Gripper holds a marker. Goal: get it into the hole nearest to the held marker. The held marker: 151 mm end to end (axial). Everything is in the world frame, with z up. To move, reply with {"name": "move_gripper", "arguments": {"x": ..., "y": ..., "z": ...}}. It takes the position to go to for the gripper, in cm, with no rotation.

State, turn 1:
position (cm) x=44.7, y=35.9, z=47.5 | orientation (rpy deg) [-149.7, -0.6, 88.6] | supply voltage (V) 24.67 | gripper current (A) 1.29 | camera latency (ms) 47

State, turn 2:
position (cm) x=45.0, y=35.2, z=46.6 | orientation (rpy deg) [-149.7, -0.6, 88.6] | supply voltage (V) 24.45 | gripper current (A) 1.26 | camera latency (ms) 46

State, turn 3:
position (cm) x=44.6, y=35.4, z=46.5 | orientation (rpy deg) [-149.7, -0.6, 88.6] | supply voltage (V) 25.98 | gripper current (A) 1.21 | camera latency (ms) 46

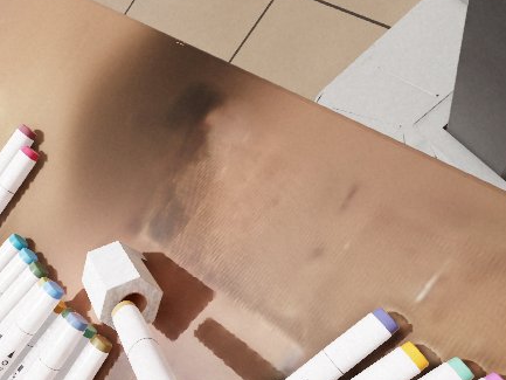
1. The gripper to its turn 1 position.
{"name": "move_gripper", "arguments": {"x": 44.7, "y": 35.9, "z": 47.5}}
